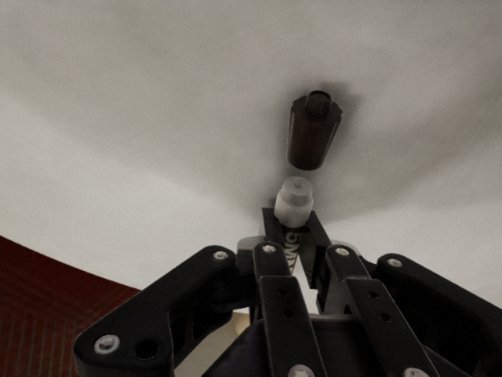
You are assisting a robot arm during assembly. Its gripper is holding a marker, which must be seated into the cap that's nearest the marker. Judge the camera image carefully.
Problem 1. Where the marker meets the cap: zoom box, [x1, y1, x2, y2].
[240, 110, 400, 270]
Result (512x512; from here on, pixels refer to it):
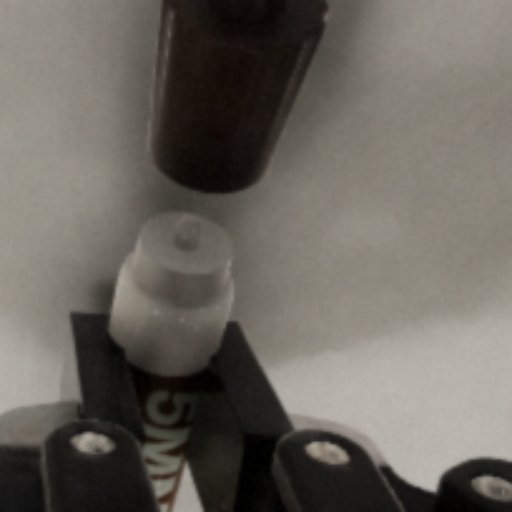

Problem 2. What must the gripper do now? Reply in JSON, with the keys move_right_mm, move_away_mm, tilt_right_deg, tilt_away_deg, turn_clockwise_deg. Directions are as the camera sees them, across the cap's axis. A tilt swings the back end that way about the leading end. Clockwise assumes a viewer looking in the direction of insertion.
{"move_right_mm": 0.0, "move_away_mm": 0.0, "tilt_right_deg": 0, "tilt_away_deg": 7, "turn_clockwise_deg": 0}

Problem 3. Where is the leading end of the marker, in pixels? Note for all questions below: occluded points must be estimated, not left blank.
(191, 220)

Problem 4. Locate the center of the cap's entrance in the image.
(208, 152)

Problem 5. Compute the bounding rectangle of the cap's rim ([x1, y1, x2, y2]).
[152, 115, 263, 191]

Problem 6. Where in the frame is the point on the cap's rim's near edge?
(199, 189)

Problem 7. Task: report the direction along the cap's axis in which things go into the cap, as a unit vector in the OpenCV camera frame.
[0.06, -0.67, -0.74]

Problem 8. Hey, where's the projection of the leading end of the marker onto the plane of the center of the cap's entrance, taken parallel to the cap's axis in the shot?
(208, 152)
